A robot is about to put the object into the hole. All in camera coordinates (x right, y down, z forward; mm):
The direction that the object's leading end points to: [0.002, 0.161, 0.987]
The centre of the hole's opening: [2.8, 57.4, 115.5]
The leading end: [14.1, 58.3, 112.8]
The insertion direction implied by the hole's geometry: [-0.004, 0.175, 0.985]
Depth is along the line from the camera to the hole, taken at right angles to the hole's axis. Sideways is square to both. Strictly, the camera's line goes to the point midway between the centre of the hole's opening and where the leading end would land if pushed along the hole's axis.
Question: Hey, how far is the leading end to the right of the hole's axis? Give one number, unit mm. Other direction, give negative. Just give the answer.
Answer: 10.6

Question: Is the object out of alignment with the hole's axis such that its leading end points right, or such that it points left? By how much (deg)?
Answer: right, 1°

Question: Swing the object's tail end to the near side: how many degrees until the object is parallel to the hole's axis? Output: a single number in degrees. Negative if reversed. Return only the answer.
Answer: 1

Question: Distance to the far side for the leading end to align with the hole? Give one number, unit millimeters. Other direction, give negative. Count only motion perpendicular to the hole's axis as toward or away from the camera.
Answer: -4.0
